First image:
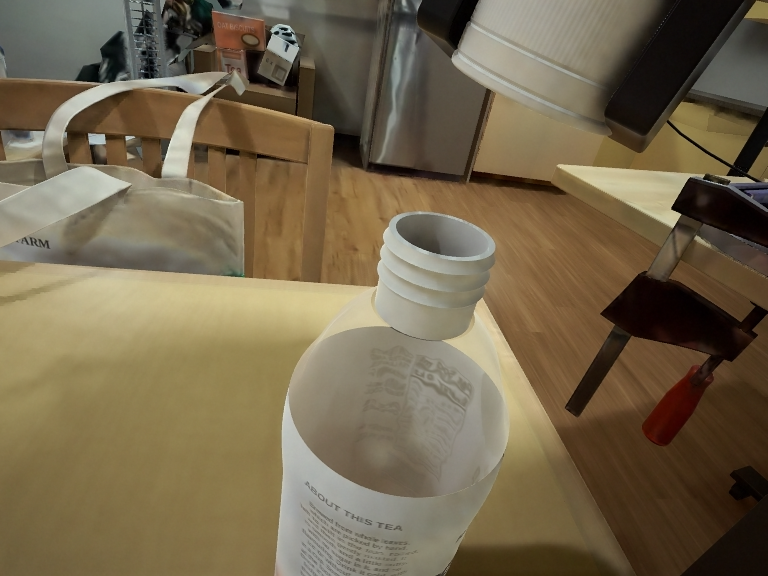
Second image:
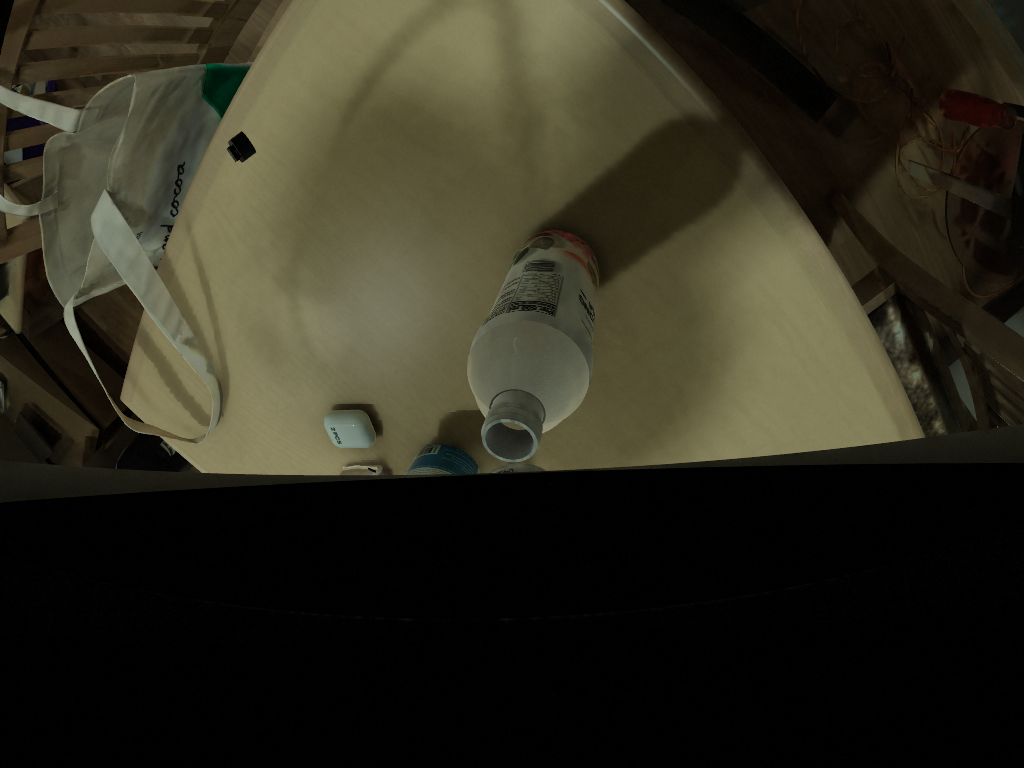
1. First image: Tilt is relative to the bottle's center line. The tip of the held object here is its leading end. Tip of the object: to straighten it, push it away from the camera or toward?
Toward
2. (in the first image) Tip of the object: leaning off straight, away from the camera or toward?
Away
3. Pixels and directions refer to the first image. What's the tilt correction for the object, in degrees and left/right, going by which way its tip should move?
11° right
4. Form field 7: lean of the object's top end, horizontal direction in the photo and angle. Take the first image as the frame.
Right, 11°
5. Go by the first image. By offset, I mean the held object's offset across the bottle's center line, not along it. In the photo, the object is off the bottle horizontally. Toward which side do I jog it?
The left side
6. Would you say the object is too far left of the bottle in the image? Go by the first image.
No
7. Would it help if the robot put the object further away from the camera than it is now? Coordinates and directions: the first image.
Yes
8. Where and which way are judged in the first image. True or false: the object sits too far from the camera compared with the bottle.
False
